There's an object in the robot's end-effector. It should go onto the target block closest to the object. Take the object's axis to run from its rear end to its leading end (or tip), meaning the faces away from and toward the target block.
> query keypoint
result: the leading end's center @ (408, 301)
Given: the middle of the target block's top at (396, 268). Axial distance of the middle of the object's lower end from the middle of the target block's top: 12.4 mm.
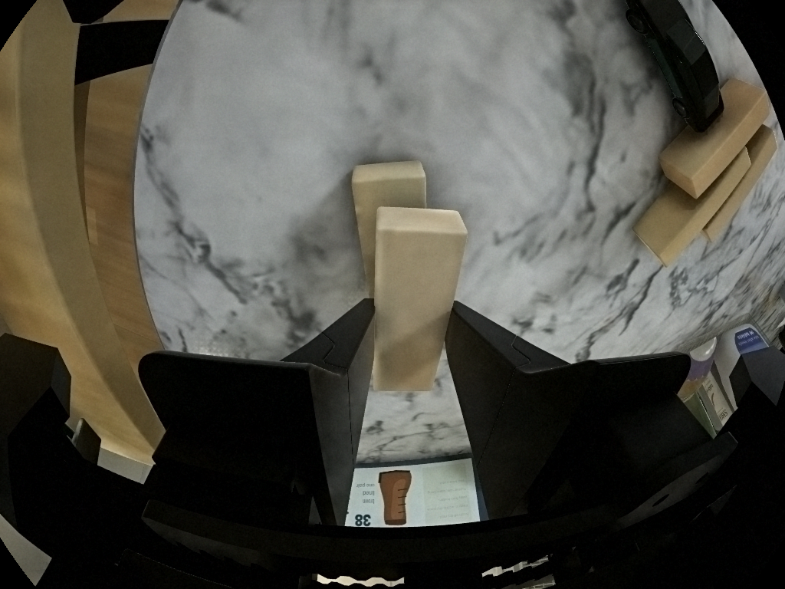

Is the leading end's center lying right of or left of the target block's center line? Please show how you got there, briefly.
Leading end at (408, 301), target block at (396, 268)
Gap along the axis ≈ 12.4 mm
Pushed straight on, it lands at (406, 280)
Its miss has a component of 9.2 px right
Scale that way ≈ 2.56 px/mm
Offset = 9.2 / 2.56 = 3.6 mm
Answer: right
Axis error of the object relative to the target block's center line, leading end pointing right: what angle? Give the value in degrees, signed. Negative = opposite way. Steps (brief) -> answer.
Leading end at (408, 301)
10 mm back along its center line: (410, 320)
If it were straight, that would be at (410, 322)
The difference has a component of 0.4 px left
At about 2.89 px/mm, that's 0.4 / 2.89 = 0.1 mm
Its rear end leans asin(0.1 / 10) = 1° that way, so its leading end points right
Answer: 1
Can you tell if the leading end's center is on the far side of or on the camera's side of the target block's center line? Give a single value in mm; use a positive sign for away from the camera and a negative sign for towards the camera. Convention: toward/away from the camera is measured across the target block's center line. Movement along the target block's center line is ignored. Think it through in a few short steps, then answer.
Leading end at (408, 301), target block at (396, 268)
Gap along the axis ≈ 12.4 mm
Pushed straight on, it lands at (406, 280)
Its miss has a component of 13.0 px away from the camera
Scale that way ≈ 1.98 px/mm
Offset = 13.0 / 1.98 = 6.6 mm
Answer: 6.6
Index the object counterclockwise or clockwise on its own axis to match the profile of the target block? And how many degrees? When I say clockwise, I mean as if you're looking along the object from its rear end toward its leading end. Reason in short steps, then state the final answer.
Across its leading end, its midline runs from (374, 301) to (442, 302)
Matched to the target block, that would run from (375, 304) to (442, 299)
So it's rolled about 7° clockwise
Answer: 7 degrees counterclockwise
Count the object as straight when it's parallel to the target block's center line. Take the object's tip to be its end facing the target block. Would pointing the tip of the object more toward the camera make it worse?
No
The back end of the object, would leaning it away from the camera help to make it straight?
Yes
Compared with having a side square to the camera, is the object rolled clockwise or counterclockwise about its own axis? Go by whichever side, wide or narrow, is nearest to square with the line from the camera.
clockwise
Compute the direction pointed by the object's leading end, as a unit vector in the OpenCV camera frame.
[-0.02, -0.63, 0.77]
